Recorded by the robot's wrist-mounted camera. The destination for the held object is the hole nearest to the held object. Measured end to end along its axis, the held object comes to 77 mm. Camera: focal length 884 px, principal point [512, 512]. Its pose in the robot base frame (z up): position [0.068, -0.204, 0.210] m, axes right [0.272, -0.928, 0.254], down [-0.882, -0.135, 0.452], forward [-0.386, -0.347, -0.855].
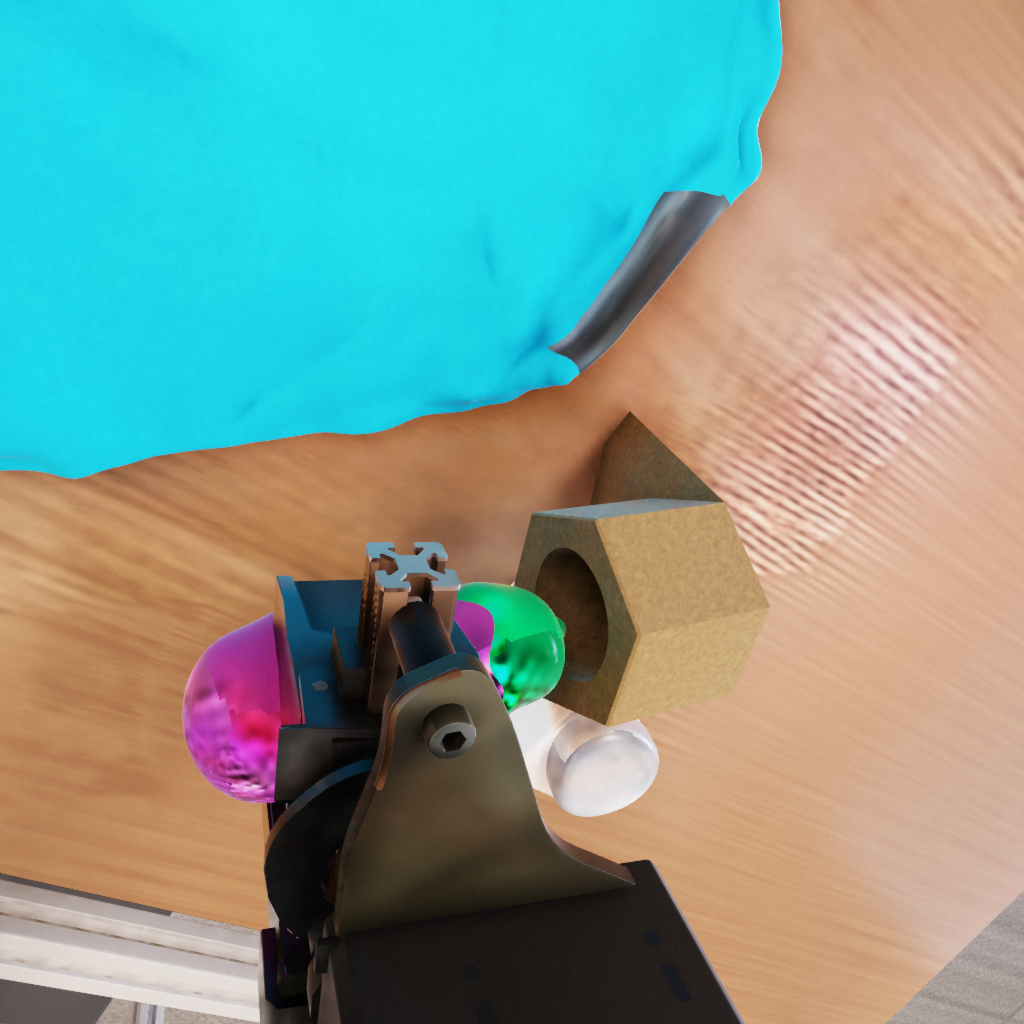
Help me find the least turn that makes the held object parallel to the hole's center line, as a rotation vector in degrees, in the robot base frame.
[-3, 0, -3]

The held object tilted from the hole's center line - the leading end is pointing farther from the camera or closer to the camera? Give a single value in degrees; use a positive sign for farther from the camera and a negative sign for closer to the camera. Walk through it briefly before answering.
If it were straight, the held object would be seen about 58° from end-on
It's seen about 58° from end-on
Its back end leans 58 - 58 = 0°
Final answer: 0

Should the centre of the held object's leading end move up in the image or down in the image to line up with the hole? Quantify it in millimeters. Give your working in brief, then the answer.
Leading end at [562, 627], hole at [566, 615]
Gap along the axis ≈ 1.9 mm
Pushed straight in, it lands at [570, 625]
Its miss has a component of 10.8 px down in the image
Scale that way ≈ 4.76 px/mm
Offset = 10.8 / 4.76 = 2.3 mm
Final answer: 2.3 mm up

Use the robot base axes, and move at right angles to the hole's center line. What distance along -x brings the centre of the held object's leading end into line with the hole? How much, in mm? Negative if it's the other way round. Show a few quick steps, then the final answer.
Move down in the image ≈ -2.3 mm, along [-0.76, -0.26, 0.60]
Move farther from the camera ≈ 0.5 mm, along [-0.64, 0.11, -0.76]
x: -2.3 × -0.76 + 0.5 × -0.64 = 1.4 mm
Final answer: -1.4

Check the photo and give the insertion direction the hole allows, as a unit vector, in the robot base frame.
[0.14, -0.96, -0.25]

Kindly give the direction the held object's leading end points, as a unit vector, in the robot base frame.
[0.19, -0.94, -0.30]

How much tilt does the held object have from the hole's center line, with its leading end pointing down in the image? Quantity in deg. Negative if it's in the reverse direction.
-4

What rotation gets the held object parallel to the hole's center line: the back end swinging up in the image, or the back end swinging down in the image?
up
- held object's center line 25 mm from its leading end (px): [458, 657]
